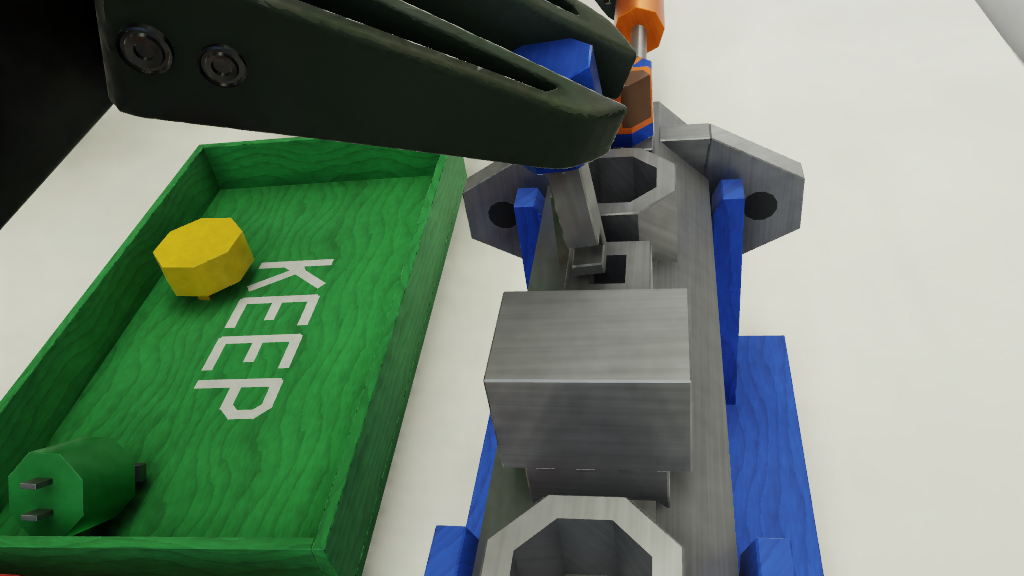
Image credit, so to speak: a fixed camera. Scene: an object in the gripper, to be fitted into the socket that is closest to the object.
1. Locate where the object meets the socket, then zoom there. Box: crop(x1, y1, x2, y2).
crop(510, 140, 720, 350)
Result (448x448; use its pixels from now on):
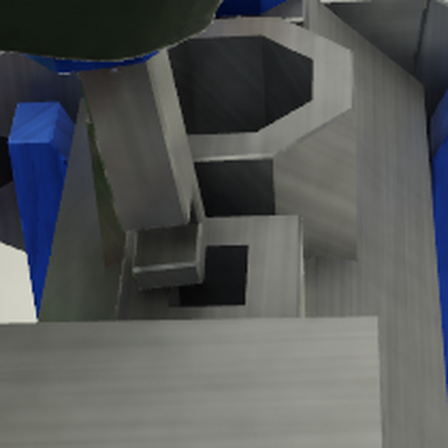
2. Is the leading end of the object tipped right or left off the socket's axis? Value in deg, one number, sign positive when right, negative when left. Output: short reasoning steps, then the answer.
Leading end at x=172, y=258
20 mm back along its center line: x=126, y=77
If it were straight, that would be at x=153, y=65
The difference has a component of 27.7 px left
At about 12.25 px/mm, that's 27.7 / 12.25 = 2.3 mm
Its top leans asin(2.3 / 20) = 7° that way, so its leading end points right
So: 7
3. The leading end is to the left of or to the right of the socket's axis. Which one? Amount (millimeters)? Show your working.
Leading end at x=172, y=258, socket at x=209, y=275
Gap along the axis ≈ 1.3 mm
Pushed straight in, it lands at x=173, y=270
Its miss has a component of 34.5 px left
Scale that way ≈ 11.28 px/mm
Offset = 34.5 / 11.28 = 3.1 mm
So: left, 3.1 mm
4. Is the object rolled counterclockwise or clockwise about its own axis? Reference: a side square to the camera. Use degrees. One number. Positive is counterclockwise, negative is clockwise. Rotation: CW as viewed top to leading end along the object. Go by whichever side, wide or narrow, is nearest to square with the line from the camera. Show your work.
Across its leading end, its midline runs from x=139, y=261 to x=206, y=254
Square to the camera, that would run from x=140, y=266 to x=205, y=249
So it's rolled about 13° clockwise
So: -13
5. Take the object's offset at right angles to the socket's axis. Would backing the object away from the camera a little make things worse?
Yes
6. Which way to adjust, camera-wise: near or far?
Near.
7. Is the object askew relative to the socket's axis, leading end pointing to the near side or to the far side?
far side
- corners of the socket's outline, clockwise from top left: x=174, y=246, x=249, y=244, x=245, y=306, x=167, y=307
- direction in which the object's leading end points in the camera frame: [0.25, 0.72, 0.65]
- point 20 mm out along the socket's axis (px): x=193, y=83
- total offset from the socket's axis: 3.3 mm
